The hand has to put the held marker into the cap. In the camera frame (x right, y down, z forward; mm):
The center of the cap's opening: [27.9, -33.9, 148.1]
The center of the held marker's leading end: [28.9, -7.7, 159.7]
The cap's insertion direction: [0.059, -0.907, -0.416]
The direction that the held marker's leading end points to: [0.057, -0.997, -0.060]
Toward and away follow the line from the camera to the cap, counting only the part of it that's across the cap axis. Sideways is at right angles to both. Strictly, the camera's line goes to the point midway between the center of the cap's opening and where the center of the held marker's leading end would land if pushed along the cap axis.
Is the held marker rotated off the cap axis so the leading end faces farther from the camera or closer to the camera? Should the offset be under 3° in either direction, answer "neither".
farther
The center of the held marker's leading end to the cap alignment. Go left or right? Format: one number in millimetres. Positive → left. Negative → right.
2.7
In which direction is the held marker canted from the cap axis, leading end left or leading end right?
left
